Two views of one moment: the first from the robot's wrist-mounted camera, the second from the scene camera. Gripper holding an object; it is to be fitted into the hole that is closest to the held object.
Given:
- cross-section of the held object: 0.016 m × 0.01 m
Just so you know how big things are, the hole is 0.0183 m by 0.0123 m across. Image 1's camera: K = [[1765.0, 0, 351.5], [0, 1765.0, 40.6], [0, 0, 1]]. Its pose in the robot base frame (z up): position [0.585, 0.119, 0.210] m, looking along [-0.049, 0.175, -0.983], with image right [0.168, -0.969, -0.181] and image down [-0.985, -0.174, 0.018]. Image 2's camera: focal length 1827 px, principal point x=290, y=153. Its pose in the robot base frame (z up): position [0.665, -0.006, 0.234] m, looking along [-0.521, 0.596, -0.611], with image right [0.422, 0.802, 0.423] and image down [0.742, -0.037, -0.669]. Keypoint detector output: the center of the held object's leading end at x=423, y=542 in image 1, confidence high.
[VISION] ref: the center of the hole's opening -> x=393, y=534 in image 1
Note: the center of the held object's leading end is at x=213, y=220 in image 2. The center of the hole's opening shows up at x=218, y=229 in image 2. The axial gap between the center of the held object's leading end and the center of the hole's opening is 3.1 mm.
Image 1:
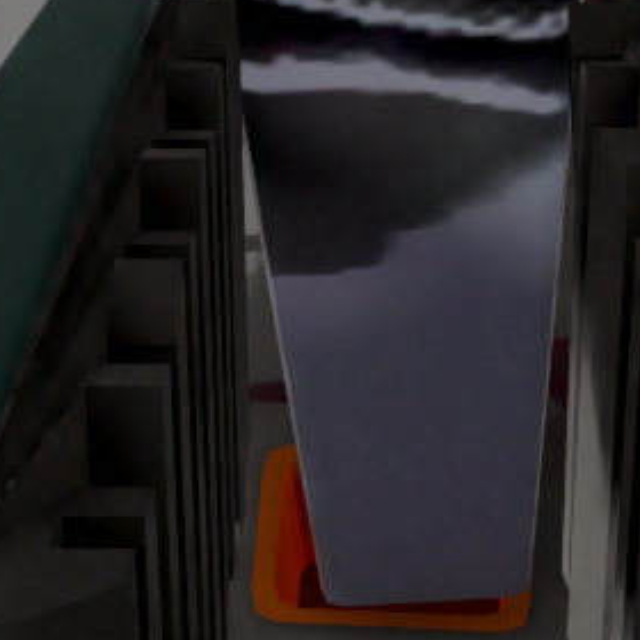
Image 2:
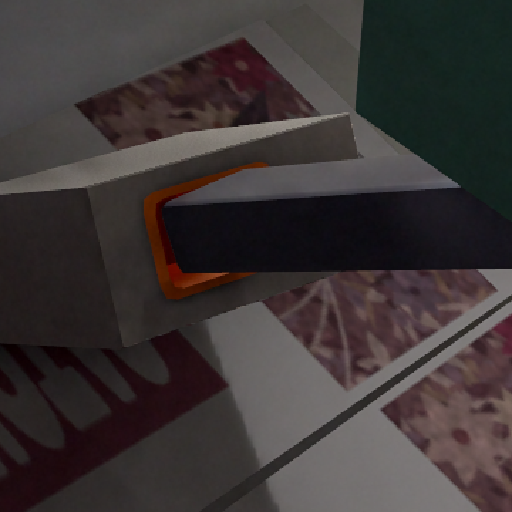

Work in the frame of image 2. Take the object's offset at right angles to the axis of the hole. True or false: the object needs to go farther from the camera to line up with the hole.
True

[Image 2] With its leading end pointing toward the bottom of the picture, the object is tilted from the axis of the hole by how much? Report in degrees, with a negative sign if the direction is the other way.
0

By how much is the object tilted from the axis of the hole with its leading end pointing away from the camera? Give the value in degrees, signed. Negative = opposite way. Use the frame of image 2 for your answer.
-1

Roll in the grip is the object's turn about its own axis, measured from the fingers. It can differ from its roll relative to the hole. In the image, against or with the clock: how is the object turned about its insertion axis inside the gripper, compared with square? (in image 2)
against the clock

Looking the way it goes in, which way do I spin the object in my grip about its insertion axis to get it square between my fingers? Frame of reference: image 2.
Clockwise

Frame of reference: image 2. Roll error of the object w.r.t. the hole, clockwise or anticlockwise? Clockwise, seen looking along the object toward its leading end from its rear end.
Anticlockwise

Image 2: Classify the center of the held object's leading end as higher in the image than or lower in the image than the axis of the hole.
Higher

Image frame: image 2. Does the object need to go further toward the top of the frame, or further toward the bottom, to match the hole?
Further toward the bottom
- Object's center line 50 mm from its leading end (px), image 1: x=408, y=201
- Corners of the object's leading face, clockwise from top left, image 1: x=318, y=487, x=519, y=476, x=532, y=600, x=322, y=612
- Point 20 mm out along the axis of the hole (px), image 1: x=388, y=427
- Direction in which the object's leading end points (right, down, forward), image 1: [0.05, 0.60, 0.80]
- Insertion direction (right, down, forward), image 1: [0.04, 0.60, 0.80]
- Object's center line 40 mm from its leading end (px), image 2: x=410, y=210
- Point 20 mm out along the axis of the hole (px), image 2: x=307, y=225
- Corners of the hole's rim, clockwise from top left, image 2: x=152, y=201, x=261, y=169, x=280, y=256, x=173, y=291
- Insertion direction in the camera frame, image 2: [-0.59, 0.06, 0.80]
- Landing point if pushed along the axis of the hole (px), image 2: x=200, y=221
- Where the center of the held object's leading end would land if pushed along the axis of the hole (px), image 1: x=423, y=557
